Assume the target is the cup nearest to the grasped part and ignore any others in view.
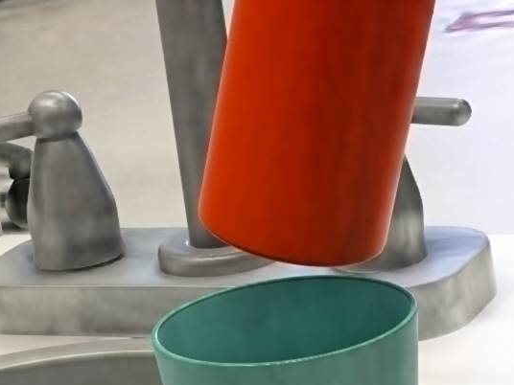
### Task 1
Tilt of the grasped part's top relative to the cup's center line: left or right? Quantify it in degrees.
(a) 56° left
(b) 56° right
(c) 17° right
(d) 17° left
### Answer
c

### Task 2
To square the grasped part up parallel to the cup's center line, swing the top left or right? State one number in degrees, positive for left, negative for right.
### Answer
17
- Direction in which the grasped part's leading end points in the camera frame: [-0.16, 0.89, 0.43]
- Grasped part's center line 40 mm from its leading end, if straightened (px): (262, 14)

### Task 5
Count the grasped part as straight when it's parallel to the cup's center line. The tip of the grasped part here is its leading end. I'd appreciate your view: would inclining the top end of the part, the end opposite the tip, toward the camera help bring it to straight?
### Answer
No

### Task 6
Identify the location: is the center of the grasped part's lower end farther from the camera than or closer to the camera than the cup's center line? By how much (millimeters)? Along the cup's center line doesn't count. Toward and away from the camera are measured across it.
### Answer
Farther, 9.9 mm

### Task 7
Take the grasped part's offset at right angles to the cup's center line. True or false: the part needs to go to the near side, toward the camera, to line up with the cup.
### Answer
True
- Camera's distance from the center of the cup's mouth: 36.5 cm
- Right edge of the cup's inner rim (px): (411, 300)
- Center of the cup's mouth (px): (283, 317)
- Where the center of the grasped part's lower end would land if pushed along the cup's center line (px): (299, 298)
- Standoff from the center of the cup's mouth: 13.3 mm
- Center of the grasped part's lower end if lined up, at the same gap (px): (273, 247)
